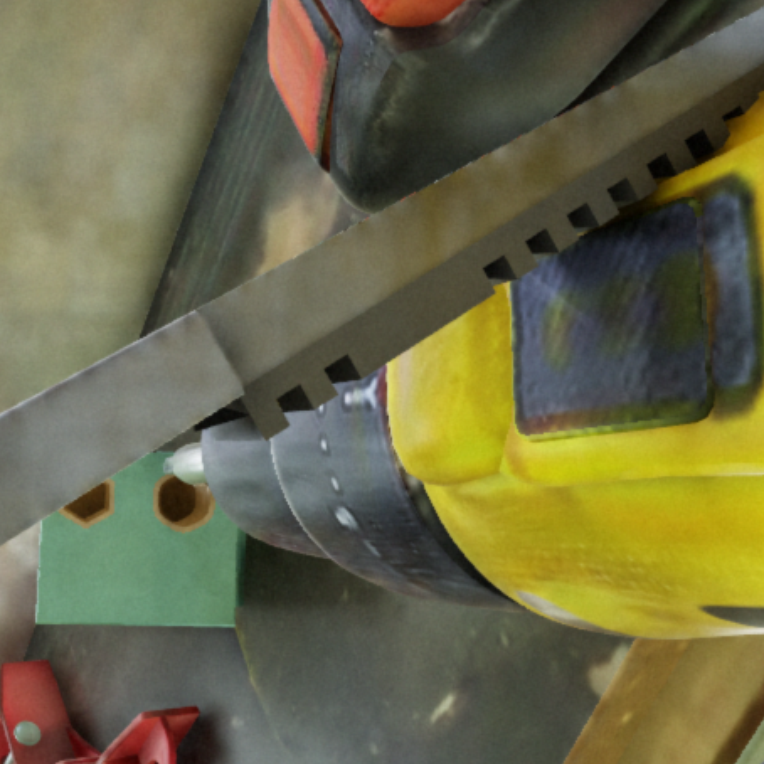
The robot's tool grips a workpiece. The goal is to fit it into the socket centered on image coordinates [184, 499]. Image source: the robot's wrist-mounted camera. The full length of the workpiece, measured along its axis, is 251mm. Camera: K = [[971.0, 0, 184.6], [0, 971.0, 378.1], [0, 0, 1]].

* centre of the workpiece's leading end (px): [165, 467]
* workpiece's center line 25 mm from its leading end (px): [199, 462]
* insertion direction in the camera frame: [-0.12, 0.11, 0.99]
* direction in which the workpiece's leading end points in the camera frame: [-0.35, 0.14, 0.93]
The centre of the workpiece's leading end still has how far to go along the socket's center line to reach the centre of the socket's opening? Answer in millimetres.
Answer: Unclear when looking along the axis: about 0 to 15 mm. A side view would help.
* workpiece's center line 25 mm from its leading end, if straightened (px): [175, 466]
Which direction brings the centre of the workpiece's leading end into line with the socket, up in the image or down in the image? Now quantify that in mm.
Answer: down, 8 mm
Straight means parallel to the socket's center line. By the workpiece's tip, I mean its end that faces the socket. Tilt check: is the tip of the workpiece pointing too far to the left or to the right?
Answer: left
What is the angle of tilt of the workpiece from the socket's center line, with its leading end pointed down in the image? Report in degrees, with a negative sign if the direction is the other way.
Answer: 2.2
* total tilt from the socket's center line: 13.5°
